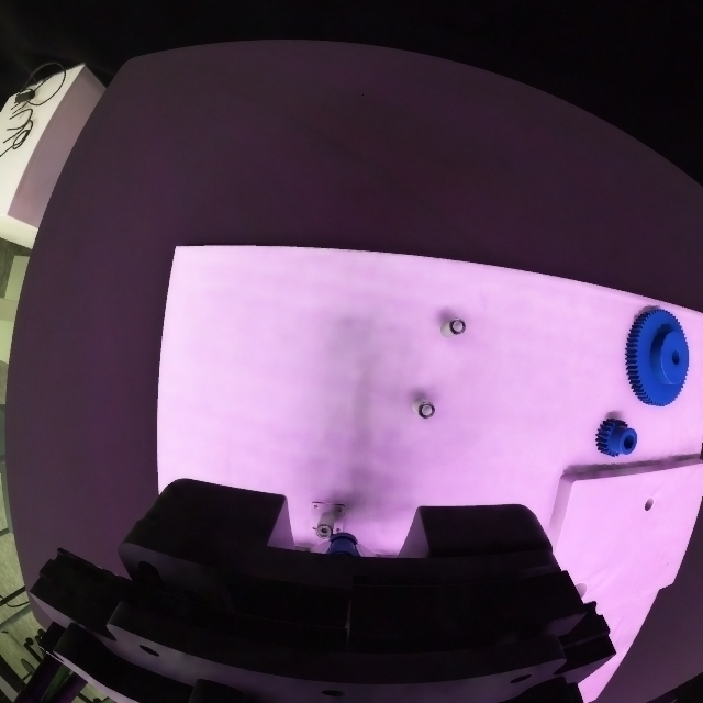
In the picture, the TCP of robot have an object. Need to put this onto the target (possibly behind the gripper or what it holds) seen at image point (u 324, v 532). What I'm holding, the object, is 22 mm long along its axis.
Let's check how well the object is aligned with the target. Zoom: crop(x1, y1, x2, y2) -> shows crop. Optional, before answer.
crop(290, 480, 400, 590)
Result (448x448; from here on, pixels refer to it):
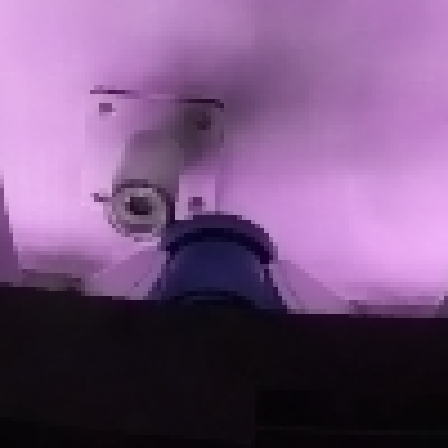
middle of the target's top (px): (139, 212)
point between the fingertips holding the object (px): (210, 282)
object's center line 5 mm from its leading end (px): (215, 282)
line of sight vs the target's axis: 28.6 deg
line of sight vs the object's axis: 37.6 deg
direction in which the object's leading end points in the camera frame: [0.02, -0.10, 1.00]
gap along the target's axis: 3 mm
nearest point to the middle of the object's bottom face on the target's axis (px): (136, 223)
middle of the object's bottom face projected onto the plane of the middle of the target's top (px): (218, 244)

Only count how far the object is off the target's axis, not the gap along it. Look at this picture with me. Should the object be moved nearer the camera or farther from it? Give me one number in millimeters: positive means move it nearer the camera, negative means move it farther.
+3 mm

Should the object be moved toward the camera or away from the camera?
toward the camera
